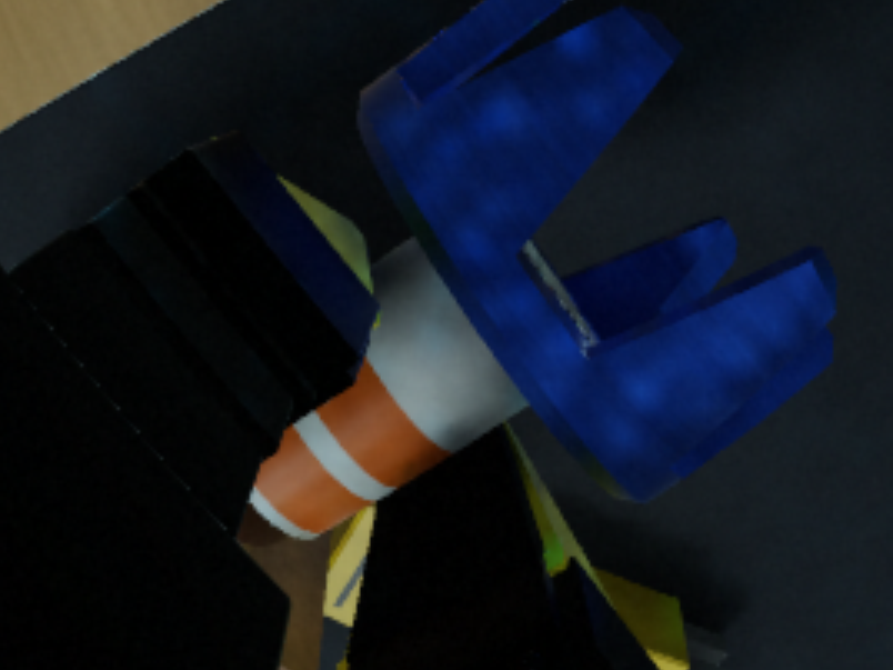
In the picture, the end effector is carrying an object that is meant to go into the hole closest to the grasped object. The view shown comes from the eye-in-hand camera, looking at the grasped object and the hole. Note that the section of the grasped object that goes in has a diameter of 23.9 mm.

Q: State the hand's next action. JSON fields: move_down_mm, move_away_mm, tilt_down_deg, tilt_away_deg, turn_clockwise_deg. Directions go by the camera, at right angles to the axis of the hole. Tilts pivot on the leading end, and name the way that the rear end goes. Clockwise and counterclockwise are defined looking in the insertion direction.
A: {"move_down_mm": -3.4, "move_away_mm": 1.2, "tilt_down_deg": 2, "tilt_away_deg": -8, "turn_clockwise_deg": 0}

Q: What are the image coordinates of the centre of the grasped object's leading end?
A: [263, 456]

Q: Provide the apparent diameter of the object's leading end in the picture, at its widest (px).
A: 192

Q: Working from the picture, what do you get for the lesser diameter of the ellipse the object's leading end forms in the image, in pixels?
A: 73

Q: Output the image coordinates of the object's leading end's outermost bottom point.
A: [316, 536]

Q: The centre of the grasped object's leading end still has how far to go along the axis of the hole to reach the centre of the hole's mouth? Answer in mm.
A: 4.3 mm

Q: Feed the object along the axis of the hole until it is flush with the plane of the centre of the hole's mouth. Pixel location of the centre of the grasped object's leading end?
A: [237, 470]
